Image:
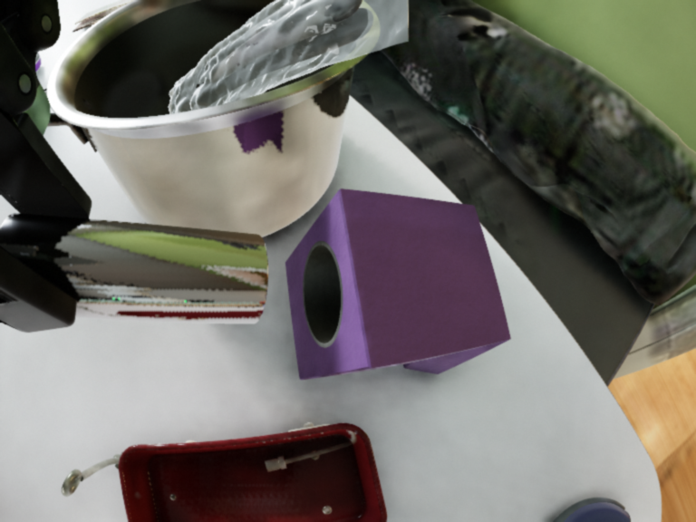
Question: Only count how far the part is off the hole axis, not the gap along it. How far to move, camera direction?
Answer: 2.9 mm toward the camera.
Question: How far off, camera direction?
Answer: 2.9 mm too far from the camera.
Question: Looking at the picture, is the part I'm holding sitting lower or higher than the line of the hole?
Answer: higher
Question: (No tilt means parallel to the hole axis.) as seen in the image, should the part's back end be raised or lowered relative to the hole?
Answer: it should be lowered.
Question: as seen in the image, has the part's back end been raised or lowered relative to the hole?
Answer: it's been raised.
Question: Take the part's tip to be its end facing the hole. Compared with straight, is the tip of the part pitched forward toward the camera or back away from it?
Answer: The tip is pitched back away from the camera.
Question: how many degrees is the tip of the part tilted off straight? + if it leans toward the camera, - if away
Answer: -6°
